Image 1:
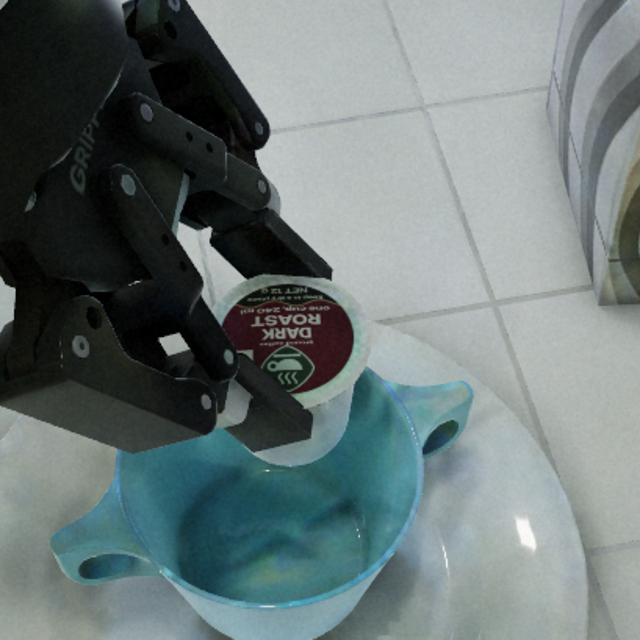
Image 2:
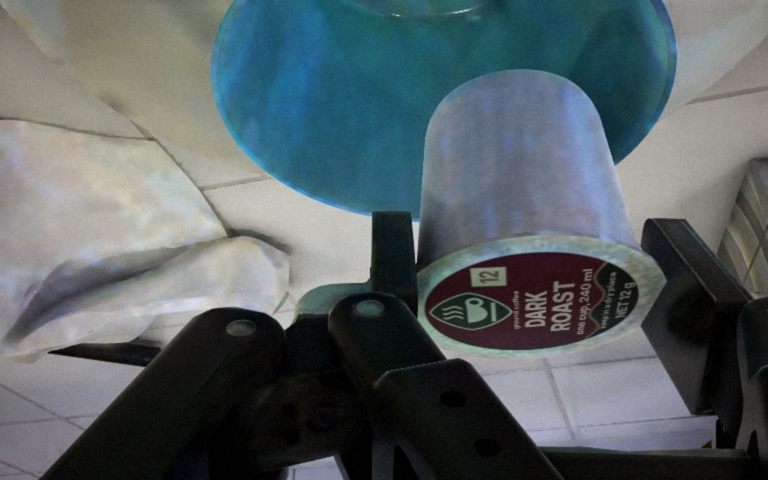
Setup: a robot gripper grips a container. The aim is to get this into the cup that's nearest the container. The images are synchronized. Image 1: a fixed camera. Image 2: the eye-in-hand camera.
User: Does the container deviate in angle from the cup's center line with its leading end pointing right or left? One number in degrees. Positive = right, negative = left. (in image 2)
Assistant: -1
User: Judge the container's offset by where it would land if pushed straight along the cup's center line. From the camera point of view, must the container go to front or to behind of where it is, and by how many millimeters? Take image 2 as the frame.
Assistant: To front, 7.3 mm
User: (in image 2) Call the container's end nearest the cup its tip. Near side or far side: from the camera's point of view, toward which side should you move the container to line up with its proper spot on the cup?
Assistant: Near side
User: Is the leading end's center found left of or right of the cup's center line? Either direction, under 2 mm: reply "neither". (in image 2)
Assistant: right
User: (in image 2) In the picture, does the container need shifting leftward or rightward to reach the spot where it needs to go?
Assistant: It needs shifting leftward.
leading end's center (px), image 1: (290, 420)
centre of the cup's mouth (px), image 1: (268, 462)
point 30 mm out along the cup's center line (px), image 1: (265, 412)
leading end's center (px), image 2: (510, 120)
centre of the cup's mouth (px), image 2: (440, 101)
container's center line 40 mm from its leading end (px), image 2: (526, 279)
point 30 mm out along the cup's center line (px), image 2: (443, 218)
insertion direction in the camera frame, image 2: [0.01, -0.85, 0.52]
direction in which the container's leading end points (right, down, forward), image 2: [0.00, -0.85, 0.53]
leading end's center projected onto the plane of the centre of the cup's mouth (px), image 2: (510, 118)
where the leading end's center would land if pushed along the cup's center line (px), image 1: (290, 421)
